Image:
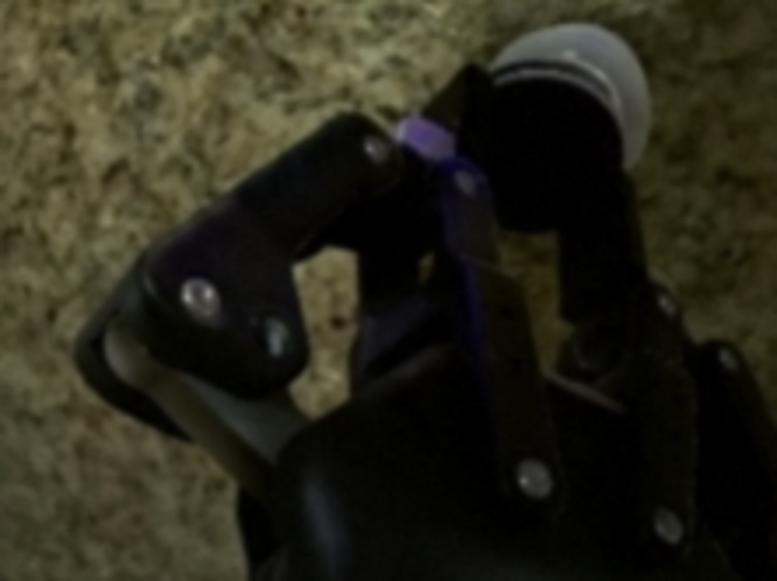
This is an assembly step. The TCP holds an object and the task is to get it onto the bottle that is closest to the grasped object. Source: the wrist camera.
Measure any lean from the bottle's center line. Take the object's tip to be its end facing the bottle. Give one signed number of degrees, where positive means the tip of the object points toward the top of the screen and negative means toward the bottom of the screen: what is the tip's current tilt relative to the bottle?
20
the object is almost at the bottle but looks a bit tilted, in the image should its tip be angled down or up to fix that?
its tip should be angled down.
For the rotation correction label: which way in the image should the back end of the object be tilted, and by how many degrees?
Left, 13°
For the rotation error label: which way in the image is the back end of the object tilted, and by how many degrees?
Right, 13°
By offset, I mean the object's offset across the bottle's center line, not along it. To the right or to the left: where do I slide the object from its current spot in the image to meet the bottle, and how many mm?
To the right, 4.3 mm
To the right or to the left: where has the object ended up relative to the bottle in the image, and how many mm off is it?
To the left, 4.3 mm
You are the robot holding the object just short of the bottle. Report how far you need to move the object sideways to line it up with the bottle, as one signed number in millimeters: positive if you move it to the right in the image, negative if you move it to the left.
+4.3 mm
